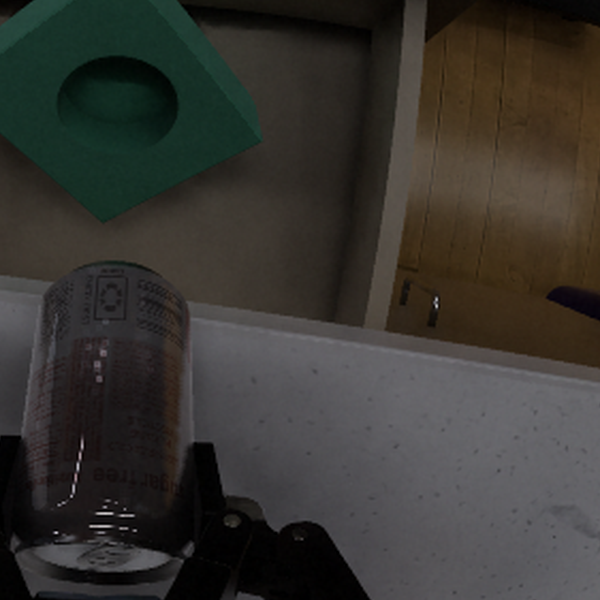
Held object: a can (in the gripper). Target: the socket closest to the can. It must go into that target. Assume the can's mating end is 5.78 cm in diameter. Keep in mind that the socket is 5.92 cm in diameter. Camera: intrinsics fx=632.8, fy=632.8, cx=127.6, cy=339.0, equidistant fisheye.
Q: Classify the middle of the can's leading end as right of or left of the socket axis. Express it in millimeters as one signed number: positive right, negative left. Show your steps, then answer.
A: Leading end at (115, 299), socket at (117, 107)
Gap along the axis ≈ 106.1 mm
Pushed straight in, it lands at (122, 131)
Its miss has a component of 6.0 px right
Scale that way ≈ 2.03 px/mm
Offset = 6.0 / 2.03 = 3.0 mm
Answer: 3.0
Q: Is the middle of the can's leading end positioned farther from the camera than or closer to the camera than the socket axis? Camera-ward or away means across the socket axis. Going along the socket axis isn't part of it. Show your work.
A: Leading end at (115, 299), socket at (117, 107)
Gap along the axis ≈ 106.1 mm
Pushed straight in, it lands at (122, 131)
Its miss has a component of 24.3 px farther from the camera
Scale that way ≈ 1.6 px/mm
Offset = 24.3 / 1.6 = 15.2 mm
Answer: Farther
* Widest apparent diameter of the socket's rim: 122 px
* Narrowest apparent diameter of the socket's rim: 97 px
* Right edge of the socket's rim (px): (178, 110)
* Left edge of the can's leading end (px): (55, 295)
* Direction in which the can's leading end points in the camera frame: [0.03, -0.82, 0.57]
